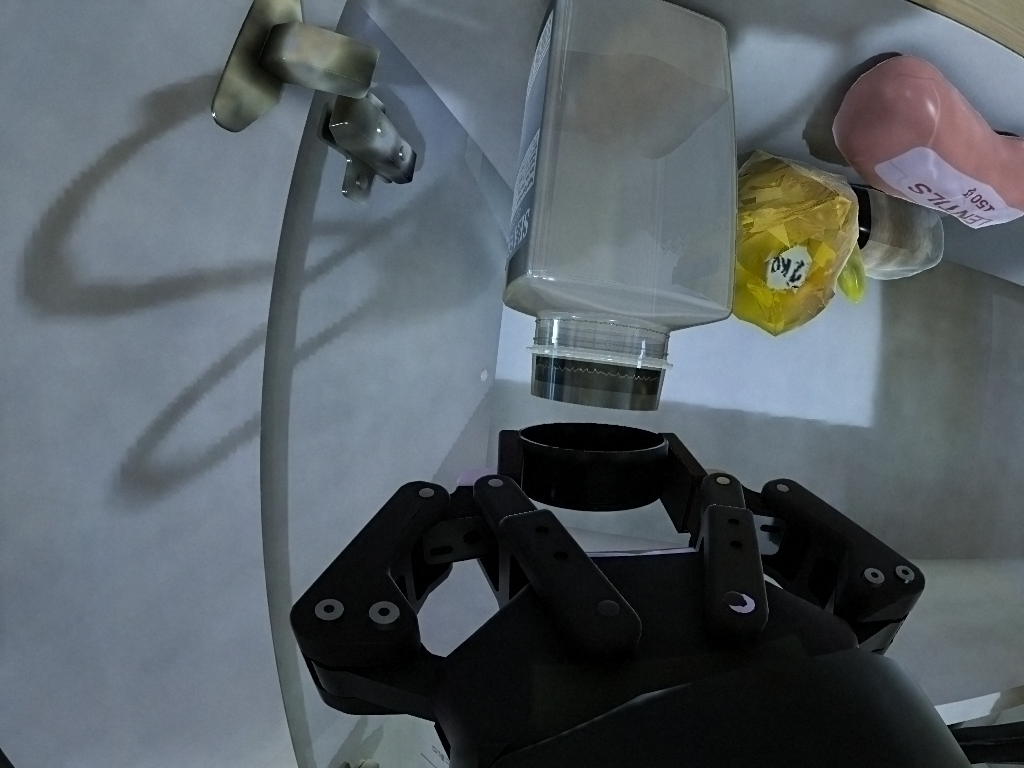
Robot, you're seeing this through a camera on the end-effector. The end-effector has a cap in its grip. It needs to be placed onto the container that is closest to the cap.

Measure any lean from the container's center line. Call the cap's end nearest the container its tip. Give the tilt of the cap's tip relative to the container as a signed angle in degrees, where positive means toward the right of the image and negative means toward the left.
-4.3°
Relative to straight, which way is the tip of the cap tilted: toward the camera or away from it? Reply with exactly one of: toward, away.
toward
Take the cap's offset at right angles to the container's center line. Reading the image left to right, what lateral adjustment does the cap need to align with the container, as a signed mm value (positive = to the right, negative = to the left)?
-0.9 mm
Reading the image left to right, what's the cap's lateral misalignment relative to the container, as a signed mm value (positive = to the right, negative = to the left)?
+0.9 mm
